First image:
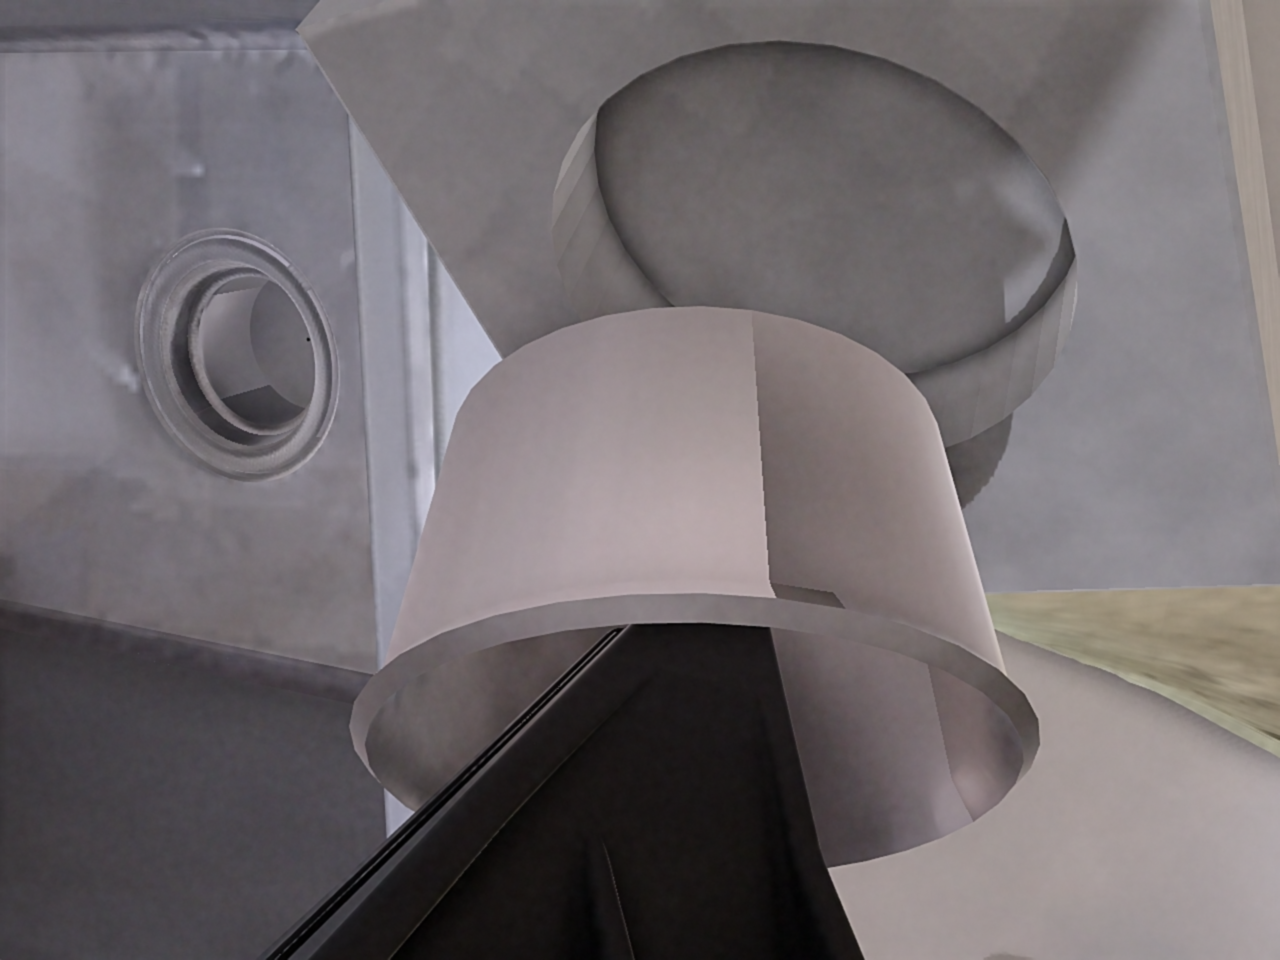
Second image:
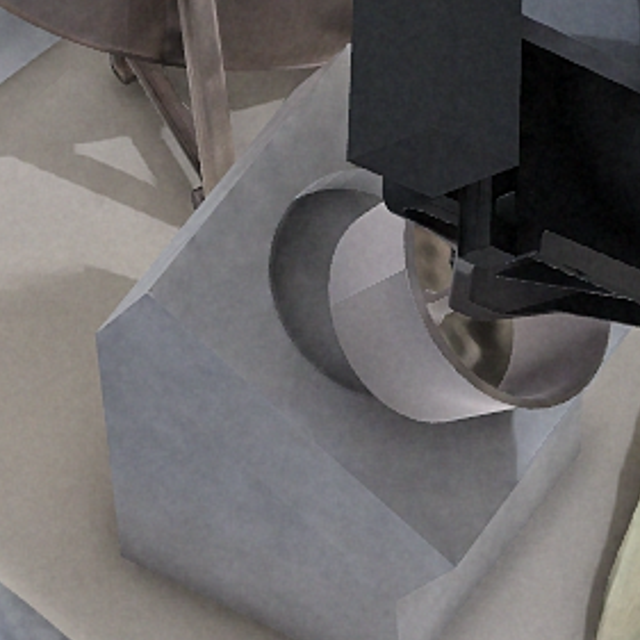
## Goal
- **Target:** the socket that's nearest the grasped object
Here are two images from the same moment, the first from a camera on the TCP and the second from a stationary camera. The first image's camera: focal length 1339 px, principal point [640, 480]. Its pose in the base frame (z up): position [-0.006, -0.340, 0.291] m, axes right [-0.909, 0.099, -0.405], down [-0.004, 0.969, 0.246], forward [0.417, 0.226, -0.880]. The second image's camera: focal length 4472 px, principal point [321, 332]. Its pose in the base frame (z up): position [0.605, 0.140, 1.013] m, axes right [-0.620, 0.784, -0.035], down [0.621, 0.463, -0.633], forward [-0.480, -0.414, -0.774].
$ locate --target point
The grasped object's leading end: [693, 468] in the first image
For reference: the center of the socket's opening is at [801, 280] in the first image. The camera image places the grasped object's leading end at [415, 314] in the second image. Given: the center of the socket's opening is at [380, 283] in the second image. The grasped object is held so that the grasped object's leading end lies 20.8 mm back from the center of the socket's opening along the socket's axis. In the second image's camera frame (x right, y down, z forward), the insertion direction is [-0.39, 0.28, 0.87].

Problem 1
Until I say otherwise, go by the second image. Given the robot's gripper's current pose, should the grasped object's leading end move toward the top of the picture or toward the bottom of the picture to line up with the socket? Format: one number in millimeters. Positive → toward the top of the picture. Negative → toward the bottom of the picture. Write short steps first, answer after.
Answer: Leading end at [415, 314], socket at [380, 283]
Gap along the axis ≈ 20.8 mm
Pushed straight in, it lands at [381, 337]
Its miss has a component of 54.3 px toward the bottom of the picture
Scale that way ≈ 3.74 px/mm
Offset = 54.3 / 3.74 = 14.5 mm
Answer: 14.5
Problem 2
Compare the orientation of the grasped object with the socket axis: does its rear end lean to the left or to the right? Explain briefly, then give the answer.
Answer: Leading end at [415, 314]
10 mm back along its center line: [441, 303]
If it were straight, that would be at [432, 302]
The difference has a component of 10.2 px to the right
At about 3.7 px/mm, that's 10.2 / 3.7 = 2.8 mm
Its rear end leans asin(2.8 / 10) = 16° that way, so its leading end points to the left
Answer: right
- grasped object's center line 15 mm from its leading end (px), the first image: [692, 581]
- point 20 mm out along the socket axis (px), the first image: [761, 399]
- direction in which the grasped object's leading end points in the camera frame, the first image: [0.03, -0.83, 0.56]
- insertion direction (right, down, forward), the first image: [0.29, -0.73, 0.62]
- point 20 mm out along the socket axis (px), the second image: [413, 259]
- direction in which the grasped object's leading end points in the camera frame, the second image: [-0.63, 0.27, 0.73]
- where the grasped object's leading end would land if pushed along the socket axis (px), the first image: [737, 347]
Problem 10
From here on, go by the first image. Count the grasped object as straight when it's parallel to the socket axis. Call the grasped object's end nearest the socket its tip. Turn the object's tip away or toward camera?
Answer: away
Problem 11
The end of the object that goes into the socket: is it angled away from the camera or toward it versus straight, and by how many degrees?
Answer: Toward the camera, 4°
